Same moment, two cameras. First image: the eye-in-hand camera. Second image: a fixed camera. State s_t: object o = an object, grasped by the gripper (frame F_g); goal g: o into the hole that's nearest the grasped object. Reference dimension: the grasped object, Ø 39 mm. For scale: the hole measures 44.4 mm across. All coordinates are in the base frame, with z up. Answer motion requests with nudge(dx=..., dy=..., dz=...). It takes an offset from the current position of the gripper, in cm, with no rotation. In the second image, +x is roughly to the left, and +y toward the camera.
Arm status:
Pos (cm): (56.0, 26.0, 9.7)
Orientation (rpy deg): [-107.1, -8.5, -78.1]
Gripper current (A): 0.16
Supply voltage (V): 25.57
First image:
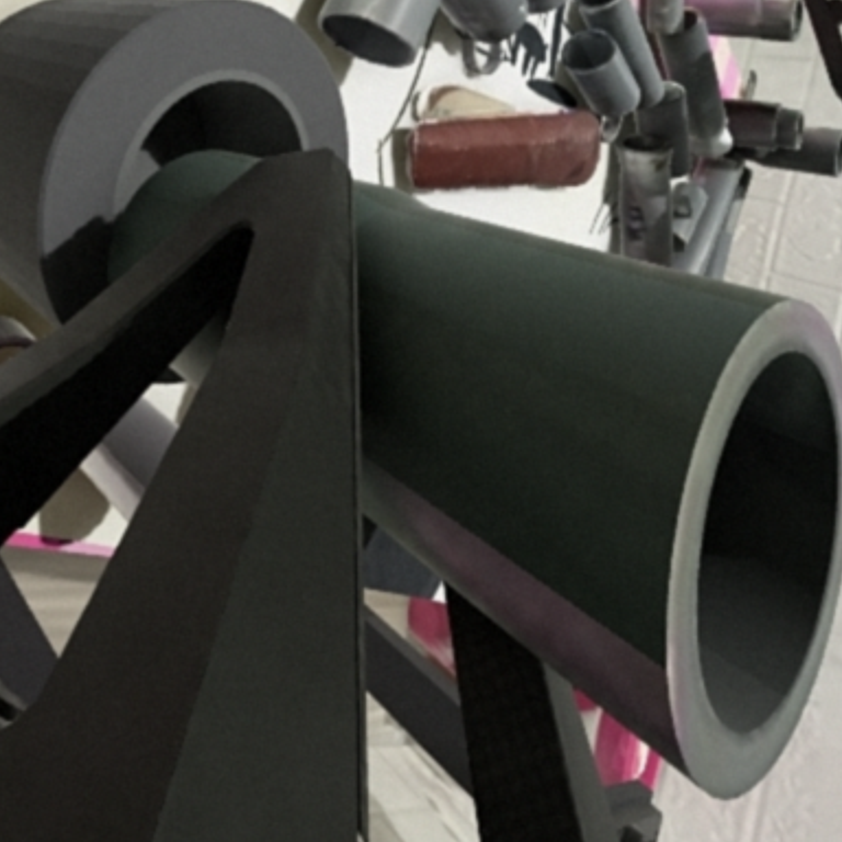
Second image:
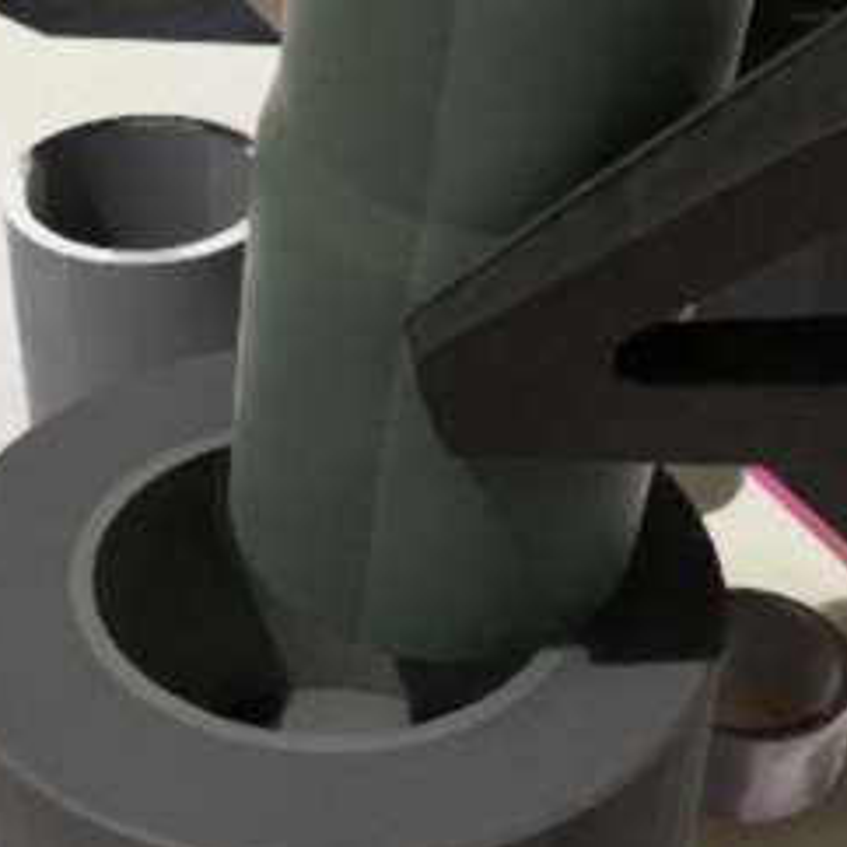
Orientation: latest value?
[-107.1, -8.5, -78.1]
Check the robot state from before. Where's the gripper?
(56.0, 26.0, 9.7)
